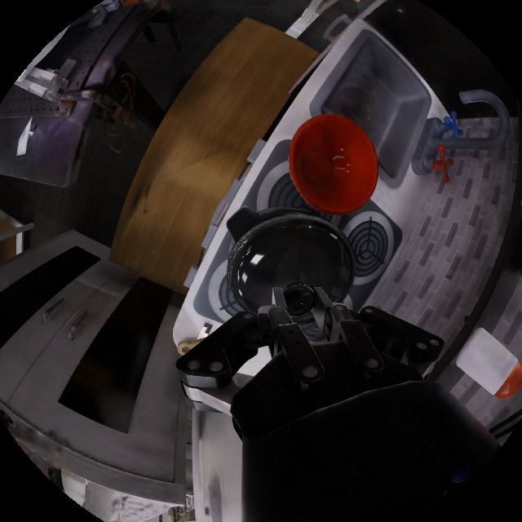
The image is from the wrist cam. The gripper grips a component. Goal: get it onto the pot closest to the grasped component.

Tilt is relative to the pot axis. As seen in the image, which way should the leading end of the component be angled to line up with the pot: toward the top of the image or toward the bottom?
bottom
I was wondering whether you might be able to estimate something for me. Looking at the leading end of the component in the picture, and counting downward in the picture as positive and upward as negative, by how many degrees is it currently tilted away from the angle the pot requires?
-12°
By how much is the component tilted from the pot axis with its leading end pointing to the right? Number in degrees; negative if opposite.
10
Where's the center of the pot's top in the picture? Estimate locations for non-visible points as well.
[287, 269]
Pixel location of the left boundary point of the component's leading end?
[227, 274]
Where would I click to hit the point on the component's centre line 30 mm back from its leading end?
[297, 298]
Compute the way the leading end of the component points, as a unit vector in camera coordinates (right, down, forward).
[0.00, -0.53, 0.85]
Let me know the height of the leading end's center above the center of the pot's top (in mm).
18.9 mm
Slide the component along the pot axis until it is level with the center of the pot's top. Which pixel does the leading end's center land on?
[287, 269]
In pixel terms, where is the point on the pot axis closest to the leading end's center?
[293, 277]
